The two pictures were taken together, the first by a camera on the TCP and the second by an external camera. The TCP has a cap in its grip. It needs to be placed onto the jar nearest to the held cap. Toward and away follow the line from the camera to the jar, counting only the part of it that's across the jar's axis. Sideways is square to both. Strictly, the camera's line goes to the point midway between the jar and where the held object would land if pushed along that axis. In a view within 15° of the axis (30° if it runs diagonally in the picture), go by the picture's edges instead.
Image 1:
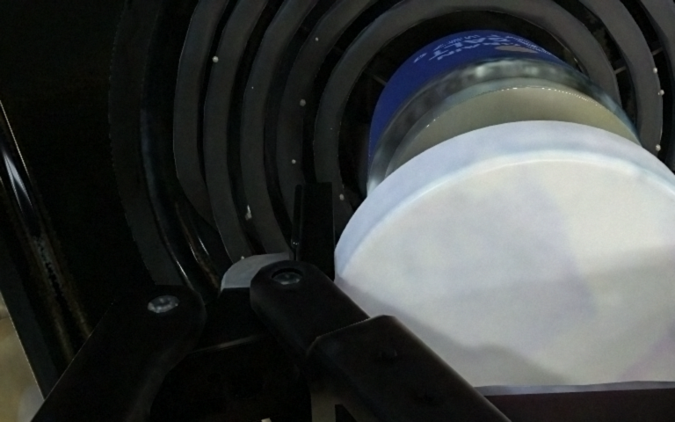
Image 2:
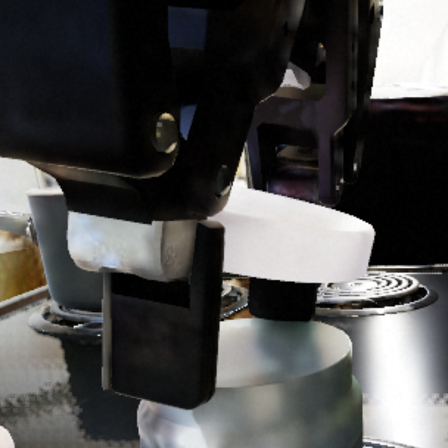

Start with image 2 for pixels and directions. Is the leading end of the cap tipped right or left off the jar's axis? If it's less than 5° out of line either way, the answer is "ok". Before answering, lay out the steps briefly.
Leading end at (239, 244)
10 mm back along its center line: (245, 204)
If it were straight, that would be at (235, 203)
The difference has a component of 9.8 px right
At about 4.11 px/mm, that's 9.8 / 4.11 = 2.4 mm
Its rear end leans asin(2.4 / 10) = 14° that way, so its leading end points left
Answer: Left
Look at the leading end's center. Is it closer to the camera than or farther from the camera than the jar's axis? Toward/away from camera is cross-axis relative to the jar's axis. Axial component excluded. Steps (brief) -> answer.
Image 2: leading end at (239, 244), jar at (249, 344)
Image 1: leading end at (511, 288), jar at (518, 223)
Let g be the gap along the axis, d the offset away from image 2's camera, and s the offset to the right in image 2
s ≈ -0.2 mm
In image 2 it looks 25.5 mm out along the axis: 0.95 g + 0.32 d = 25.5
In image 1 it looks -6.7 mm across the axis (right is positive): 1.0 d - 0.06 s = -6.7
Solving: g = 29.1 mm, d = -6.7 mm
Answer: Closer
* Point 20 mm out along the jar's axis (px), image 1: (536, 256)
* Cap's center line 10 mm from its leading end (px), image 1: (524, 323)
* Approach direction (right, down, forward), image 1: [0.04, -0.29, 0.96]
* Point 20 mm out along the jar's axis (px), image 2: (243, 274)
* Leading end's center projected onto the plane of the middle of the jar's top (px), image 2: (249, 352)
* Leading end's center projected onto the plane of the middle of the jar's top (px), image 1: (488, 236)
